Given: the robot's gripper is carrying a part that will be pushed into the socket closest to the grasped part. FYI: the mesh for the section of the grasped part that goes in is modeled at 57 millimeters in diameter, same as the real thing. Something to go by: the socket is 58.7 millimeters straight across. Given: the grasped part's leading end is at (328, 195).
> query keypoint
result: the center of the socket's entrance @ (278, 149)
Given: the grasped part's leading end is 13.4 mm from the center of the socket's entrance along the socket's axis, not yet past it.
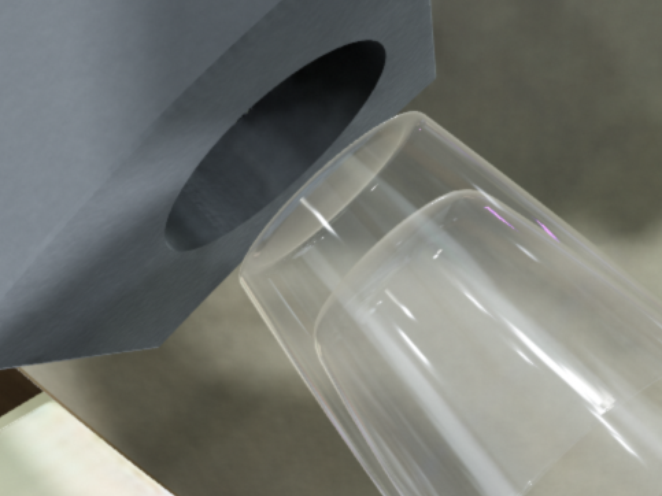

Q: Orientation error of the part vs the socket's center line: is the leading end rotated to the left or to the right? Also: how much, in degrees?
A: 0.5° right

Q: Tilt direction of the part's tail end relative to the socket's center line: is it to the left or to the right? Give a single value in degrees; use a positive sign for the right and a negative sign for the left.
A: -0.5

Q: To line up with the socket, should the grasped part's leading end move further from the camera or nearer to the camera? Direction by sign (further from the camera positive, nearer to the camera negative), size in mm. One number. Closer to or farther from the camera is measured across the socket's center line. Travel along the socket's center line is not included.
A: -4.2

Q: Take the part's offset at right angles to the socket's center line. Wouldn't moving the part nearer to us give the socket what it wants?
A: Yes

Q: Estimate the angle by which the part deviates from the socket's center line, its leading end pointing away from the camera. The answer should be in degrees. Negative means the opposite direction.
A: -0.9

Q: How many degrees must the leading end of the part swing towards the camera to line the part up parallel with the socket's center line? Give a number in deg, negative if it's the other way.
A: -0.9
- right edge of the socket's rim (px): (385, 51)
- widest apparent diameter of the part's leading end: 248 px
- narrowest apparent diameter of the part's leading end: 47 px
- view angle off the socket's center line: 73.5°
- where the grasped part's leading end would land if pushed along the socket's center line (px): (285, 149)
